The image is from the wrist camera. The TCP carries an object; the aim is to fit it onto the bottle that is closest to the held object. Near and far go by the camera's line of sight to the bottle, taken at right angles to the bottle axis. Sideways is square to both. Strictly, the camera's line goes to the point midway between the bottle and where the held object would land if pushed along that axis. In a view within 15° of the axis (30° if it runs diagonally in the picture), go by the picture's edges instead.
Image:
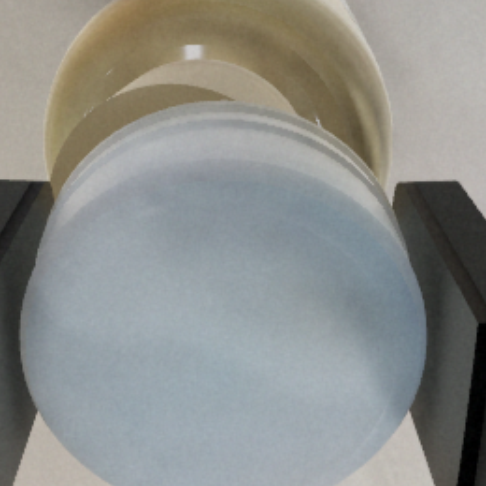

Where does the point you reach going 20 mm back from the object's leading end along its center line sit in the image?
(223, 363)
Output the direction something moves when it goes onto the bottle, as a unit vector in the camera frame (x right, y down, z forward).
[0.09, -0.09, 0.99]
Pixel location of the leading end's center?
(222, 273)
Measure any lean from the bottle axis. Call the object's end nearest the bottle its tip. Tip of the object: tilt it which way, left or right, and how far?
8.6° to the right
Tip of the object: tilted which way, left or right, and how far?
8.6° to the left
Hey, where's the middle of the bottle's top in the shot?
(174, 213)
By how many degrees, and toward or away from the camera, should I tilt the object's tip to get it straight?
2.0 degrees, away from the camera.
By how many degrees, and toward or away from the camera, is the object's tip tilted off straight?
2.0 degrees, toward the camera.
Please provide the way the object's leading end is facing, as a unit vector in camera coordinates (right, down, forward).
[-0.03, -0.19, 0.98]
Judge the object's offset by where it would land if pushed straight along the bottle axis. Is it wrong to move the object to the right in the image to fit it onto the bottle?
Yes
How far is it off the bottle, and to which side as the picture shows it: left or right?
8 mm to the right
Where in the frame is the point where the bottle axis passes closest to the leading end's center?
(147, 259)
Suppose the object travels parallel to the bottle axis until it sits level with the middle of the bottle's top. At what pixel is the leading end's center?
(239, 225)
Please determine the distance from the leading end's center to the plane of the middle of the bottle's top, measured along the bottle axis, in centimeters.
1.8 cm
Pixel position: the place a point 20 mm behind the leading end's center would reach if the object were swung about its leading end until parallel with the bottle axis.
(197, 346)
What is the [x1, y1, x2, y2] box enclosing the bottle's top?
[47, 84, 306, 334]
